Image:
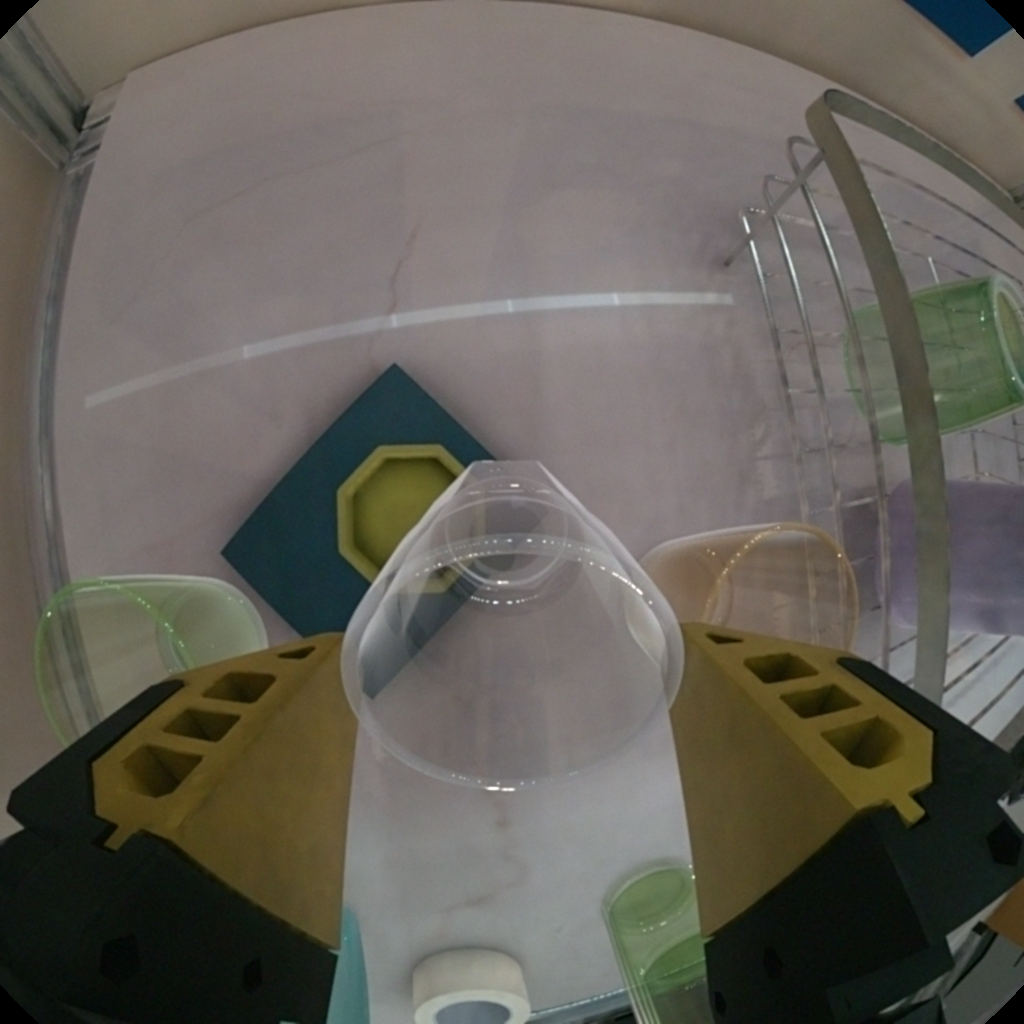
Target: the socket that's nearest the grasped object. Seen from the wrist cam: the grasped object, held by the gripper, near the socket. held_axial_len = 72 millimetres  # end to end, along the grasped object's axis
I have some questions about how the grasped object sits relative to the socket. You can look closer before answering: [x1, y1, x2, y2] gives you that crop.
[280, 350, 690, 760]
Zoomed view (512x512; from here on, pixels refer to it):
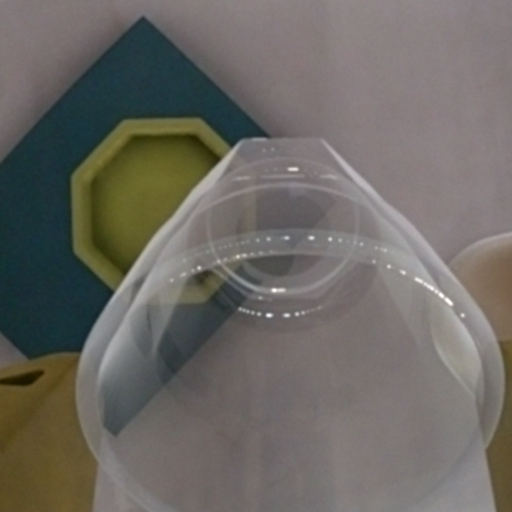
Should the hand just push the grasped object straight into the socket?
Not yet. Swing the grasped object's rear end 6.7 degrees to the right and 23.2 degrees toward the top of the picture, pivoting on its leading end. Move the grasped object 31 mm to the left and 3 mm toward the top of the picture. Then push it straight in.
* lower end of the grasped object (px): (282, 222)
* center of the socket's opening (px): (163, 211)
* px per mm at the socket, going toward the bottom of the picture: 3.4
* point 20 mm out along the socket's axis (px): (159, 212)
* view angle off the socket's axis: 3.0 degrees
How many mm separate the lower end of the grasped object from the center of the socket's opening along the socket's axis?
Can't tell exactly when looking along the axis: roughly 20 to 38 mm. A look from the side would settle it.
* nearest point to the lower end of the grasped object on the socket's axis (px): (157, 212)
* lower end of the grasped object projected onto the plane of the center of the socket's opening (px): (268, 220)
